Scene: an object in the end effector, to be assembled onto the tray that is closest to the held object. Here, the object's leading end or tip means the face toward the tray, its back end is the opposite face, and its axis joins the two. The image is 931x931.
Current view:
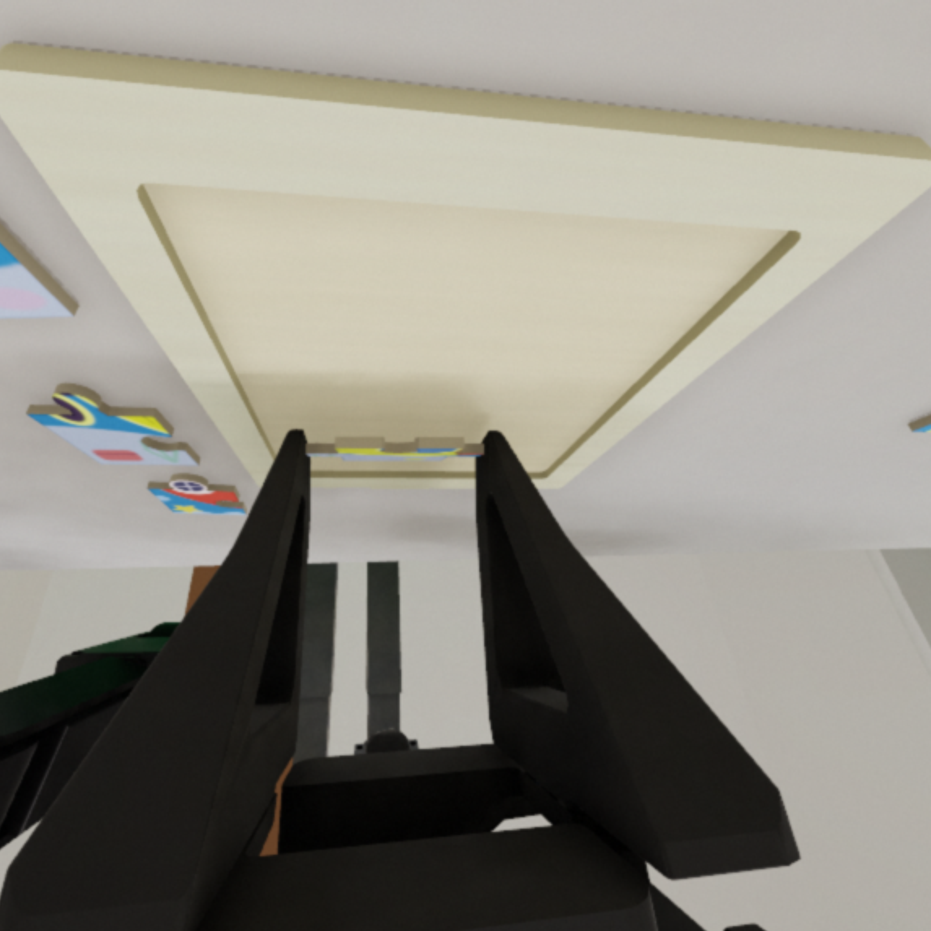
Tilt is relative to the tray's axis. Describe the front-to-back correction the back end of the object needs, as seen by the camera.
Leaning toward the camera
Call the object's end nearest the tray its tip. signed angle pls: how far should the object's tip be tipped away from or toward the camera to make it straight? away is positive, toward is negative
+20°
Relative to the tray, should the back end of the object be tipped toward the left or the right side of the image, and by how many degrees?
Toward the right side, 2 degrees
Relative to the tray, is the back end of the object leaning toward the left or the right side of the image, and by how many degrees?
Toward the left side, 2 degrees
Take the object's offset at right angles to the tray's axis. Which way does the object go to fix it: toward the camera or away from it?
Toward the camera, 14.1 mm.
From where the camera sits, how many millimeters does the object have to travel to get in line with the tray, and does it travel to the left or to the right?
11.3 mm, to the right
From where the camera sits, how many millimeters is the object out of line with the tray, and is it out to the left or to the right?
11.3 mm, to the left
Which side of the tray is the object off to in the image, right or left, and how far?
Left, 11.3 mm
